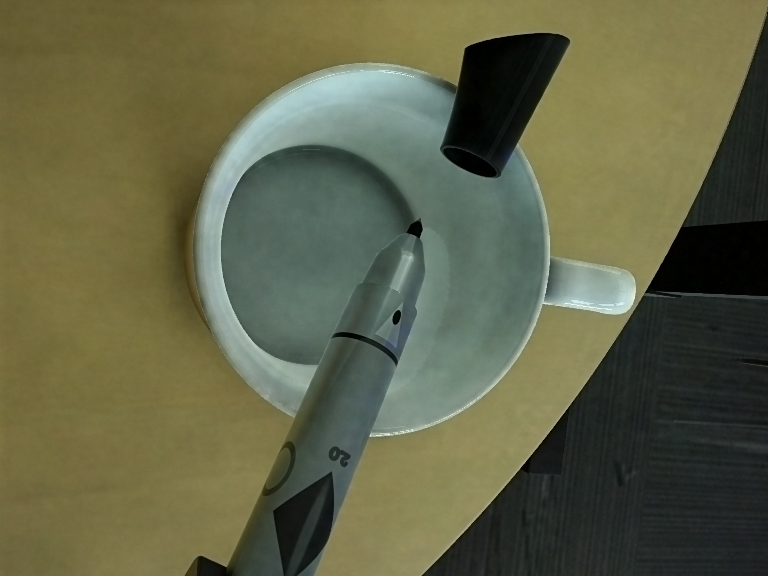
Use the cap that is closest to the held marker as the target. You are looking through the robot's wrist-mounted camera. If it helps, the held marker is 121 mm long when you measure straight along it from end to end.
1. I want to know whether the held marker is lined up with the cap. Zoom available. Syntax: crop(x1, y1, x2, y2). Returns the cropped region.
crop(330, 50, 630, 350)
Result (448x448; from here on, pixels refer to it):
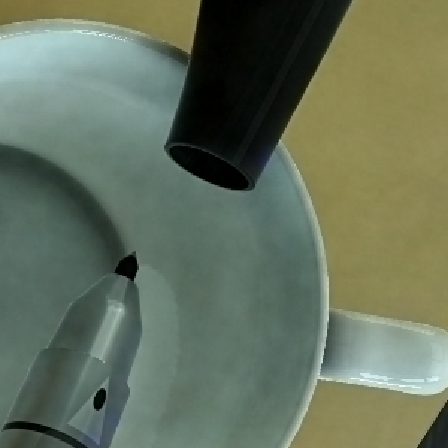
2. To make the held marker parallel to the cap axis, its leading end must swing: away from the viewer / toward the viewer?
toward
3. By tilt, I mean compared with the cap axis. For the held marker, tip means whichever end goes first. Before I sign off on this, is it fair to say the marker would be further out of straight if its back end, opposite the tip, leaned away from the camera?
No
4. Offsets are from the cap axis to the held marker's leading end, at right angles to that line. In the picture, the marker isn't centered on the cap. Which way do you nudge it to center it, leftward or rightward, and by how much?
Rightward, 5 mm
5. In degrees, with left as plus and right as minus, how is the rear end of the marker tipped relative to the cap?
-3°
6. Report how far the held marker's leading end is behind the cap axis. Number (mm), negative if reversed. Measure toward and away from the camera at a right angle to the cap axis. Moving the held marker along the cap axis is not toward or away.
-3
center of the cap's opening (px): (209, 167)
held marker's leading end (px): (135, 250)
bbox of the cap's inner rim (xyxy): [170, 144, 248, 189]
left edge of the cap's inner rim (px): (170, 148)
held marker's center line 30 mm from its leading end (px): (67, 411)
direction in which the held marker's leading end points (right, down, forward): [0.35, -0.82, 0.46]
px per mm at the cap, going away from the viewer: 1.9
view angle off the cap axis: 72°
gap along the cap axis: 18 mm
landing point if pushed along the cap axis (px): (186, 148)
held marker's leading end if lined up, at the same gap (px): (159, 267)
